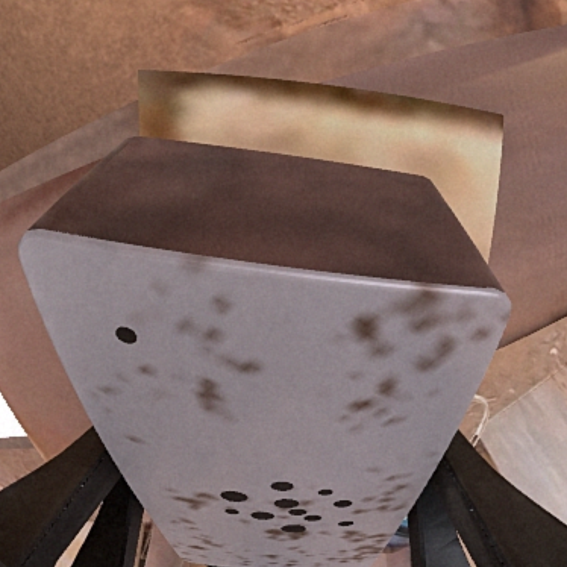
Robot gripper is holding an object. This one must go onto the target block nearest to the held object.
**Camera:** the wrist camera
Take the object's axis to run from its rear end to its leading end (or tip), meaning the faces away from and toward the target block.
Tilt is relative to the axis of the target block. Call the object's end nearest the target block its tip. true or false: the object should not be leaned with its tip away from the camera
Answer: false

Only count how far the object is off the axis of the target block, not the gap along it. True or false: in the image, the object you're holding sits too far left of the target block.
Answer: True

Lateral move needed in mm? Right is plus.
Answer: 12 mm

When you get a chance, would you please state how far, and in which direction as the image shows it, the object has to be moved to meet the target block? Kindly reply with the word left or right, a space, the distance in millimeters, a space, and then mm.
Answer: right 12 mm

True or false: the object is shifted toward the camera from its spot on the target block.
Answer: False

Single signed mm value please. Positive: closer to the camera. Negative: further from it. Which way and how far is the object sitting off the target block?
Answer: -7

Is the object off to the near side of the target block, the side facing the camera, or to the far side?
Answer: far
